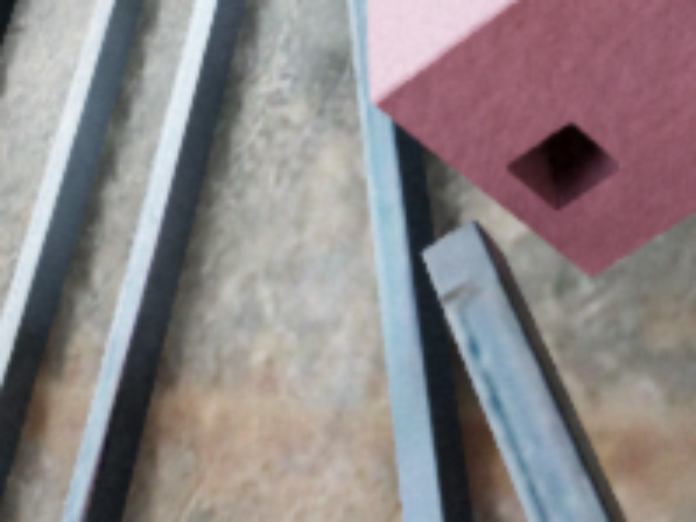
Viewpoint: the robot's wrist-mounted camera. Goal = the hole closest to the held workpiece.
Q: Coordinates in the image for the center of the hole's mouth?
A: (564, 167)
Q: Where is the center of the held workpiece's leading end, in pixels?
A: (462, 250)
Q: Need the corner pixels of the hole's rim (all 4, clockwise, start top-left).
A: (503, 167), (571, 120), (624, 167), (557, 211)
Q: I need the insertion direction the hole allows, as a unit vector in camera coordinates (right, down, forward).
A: [-0.11, -0.62, 0.78]
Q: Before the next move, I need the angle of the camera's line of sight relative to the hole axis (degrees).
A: 43 deg
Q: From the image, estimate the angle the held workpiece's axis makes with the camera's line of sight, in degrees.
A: 47 deg
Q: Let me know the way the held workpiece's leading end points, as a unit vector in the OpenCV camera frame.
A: [-0.33, -0.57, 0.75]
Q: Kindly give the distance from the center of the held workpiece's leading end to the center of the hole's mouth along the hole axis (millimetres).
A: 4.1 mm
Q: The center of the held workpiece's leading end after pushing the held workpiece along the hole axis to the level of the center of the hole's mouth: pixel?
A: (460, 233)
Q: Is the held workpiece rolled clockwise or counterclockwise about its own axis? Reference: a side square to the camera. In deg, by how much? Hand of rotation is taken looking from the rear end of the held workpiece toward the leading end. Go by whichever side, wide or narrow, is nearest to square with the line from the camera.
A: counterclockwise, 12 deg
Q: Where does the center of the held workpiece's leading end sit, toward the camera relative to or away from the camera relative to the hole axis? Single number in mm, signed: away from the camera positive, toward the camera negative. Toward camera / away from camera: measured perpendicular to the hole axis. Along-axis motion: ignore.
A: 12.4
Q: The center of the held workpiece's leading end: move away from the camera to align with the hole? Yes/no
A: no
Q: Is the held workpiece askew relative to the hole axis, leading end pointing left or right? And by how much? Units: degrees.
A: left, 13 deg
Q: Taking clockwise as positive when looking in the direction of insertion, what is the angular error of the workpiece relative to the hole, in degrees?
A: 13°
